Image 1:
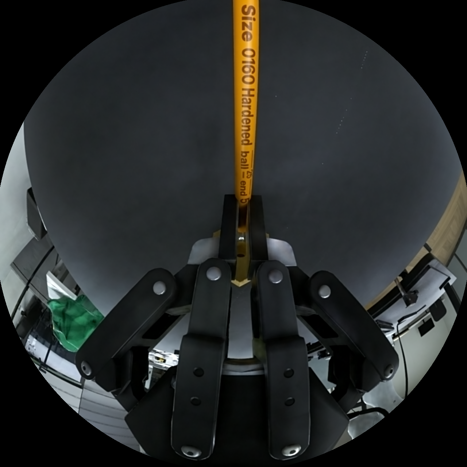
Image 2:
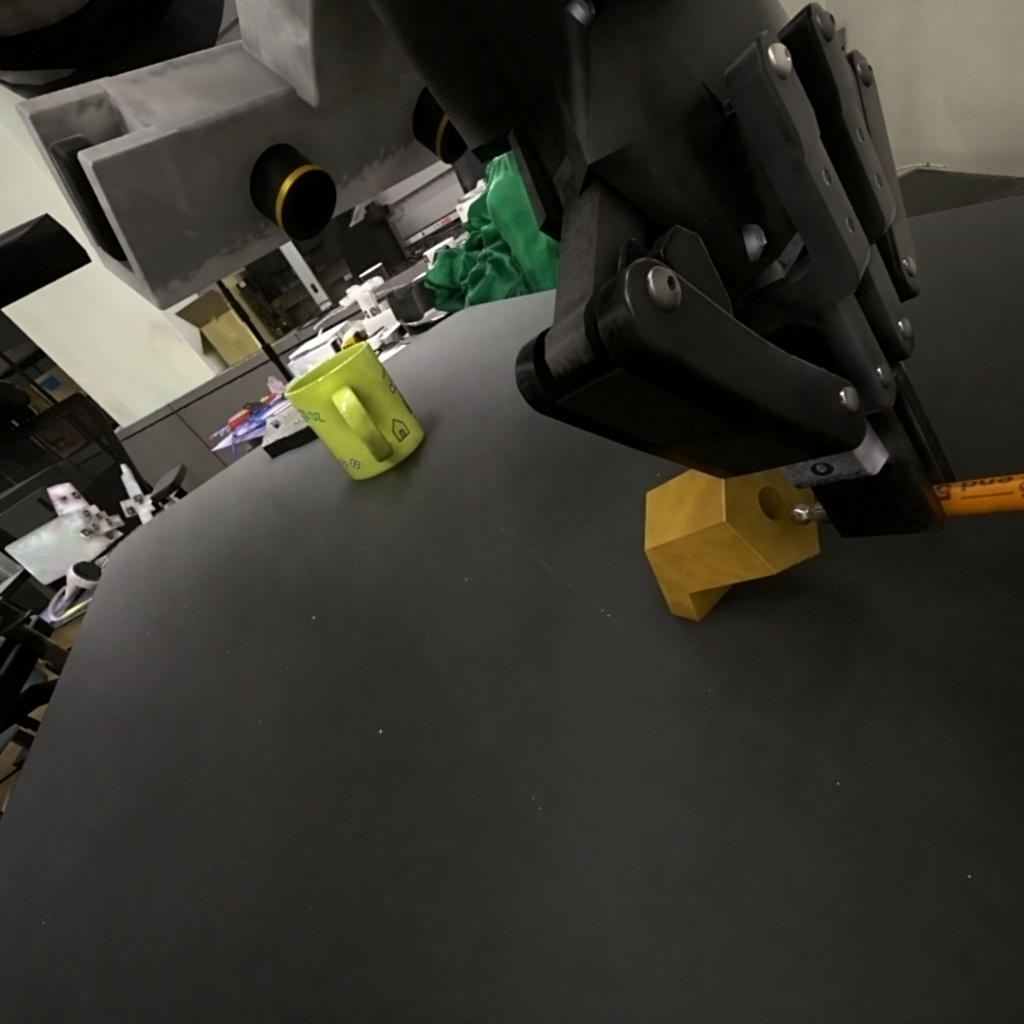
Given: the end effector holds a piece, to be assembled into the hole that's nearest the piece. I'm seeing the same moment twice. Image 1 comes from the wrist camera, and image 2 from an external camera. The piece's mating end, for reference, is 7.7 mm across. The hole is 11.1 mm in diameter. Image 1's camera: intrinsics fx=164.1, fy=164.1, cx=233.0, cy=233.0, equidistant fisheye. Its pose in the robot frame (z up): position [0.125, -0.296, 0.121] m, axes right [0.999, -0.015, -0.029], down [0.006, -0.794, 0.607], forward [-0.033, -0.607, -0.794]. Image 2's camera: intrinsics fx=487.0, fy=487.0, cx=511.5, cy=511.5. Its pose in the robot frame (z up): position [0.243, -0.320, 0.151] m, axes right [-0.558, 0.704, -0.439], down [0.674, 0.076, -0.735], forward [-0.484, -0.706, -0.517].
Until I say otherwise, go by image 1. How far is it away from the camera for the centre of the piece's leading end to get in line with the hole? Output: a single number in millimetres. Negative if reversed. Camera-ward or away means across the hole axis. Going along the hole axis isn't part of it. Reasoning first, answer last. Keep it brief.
Image 1: leading end at [241, 238], hole at [240, 249]
Image 2: leading end at [793, 515], hole at [772, 503]
Let g be the gap along the axis, d the offset away from image 1's camera, and s the offset to the right in image 1
s ≈ 0.1 mm
In image 1 it looks 6.7 mm out along the axis: 0.3 g + 0.95 d = 6.7
In image 2 it looks 3.7 mm out along the axis: 0.82 g + 0.28 d - 0.51 s = 3.7
Solving: g = 2.4 mm, d = 6.3 mm
Final answer: -6.3

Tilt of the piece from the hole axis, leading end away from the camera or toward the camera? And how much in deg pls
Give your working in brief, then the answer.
If it were straight, the piece would be seen about 21° from end-on
It's seen about 35° from end-on
Its rear end leans 35 - 21 = 14° away from the camera, so its leading end points toward the camera
Final answer: toward, 14°
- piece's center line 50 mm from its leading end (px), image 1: [243, 170]
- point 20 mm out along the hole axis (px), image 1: [241, 238]
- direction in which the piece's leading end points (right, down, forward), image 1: [0.01, 0.60, 0.80]
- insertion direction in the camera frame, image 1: [0.03, 0.39, 0.92]
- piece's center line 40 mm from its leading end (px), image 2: [972, 496]
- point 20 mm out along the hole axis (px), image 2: [836, 479]
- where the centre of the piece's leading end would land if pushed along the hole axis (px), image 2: [785, 518]
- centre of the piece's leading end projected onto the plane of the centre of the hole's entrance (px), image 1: [241, 240]
